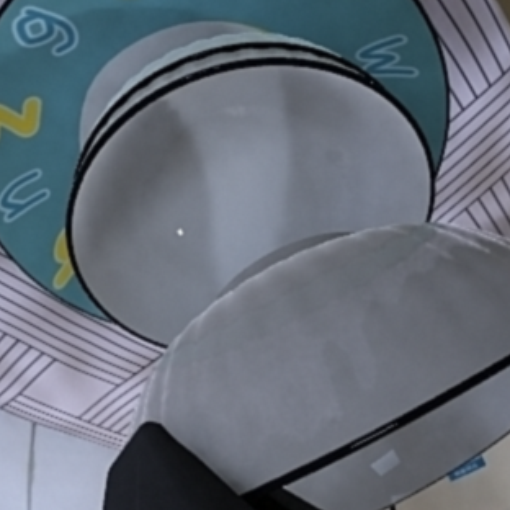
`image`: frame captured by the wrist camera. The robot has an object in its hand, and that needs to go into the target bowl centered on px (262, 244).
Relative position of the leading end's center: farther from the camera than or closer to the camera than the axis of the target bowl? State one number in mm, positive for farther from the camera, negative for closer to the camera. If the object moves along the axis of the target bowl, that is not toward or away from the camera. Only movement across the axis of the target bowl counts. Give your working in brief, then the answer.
Leading end at [302, 304], target bowl at [262, 244]
Gap along the axis ≈ 22.9 mm
Pushed straight in, it lands at [281, 250]
Its miss has a component of 11.6 px farther from the camera
Scale that way ≈ 2.31 px/mm
Offset = 11.6 / 2.31 = 5.0 mm
Final answer: 5.0

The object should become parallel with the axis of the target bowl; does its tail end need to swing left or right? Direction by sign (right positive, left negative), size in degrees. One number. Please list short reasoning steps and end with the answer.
Leading end at [302, 304]
50 mm back along its center line: [387, 464]
If it were straight, that would be at [365, 468]
The difference has a component of 23.6 px right
At about 4.57 px/mm, that's 23.6 / 4.57 = 5.2 mm
Its tail end leans asin(5.2 / 50) = 6° that way, so its leading end points left
Final answer: -6

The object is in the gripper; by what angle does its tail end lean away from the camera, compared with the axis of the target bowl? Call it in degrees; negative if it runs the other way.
7

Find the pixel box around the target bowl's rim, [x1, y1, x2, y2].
[71, 65, 431, 354]

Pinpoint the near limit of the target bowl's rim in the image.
[203, 77]

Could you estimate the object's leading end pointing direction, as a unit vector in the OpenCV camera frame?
[-0.36, -0.56, 0.75]

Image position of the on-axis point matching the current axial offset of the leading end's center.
[280, 300]
